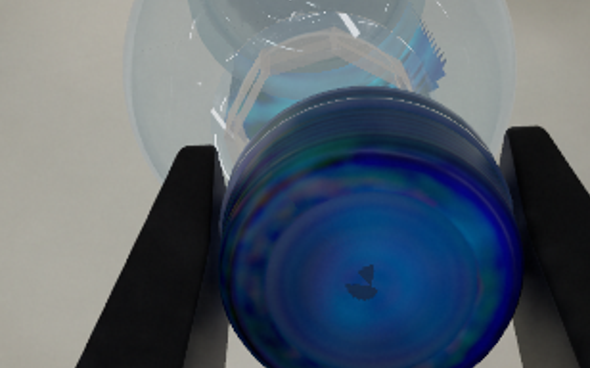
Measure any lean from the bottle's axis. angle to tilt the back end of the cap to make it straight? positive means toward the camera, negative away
+5.8°

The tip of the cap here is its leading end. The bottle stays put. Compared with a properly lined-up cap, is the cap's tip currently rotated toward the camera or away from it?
The tip is rotated 5.8° toward the camera.

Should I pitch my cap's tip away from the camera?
Yes.

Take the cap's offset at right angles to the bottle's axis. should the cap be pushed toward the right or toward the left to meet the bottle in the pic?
toward the left

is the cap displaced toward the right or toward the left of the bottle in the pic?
toward the right

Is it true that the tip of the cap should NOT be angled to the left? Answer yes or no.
no

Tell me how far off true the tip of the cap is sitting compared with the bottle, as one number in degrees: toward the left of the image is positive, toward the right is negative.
-2.1°

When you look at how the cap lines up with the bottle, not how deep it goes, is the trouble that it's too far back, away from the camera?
Yes

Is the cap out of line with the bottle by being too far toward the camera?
No
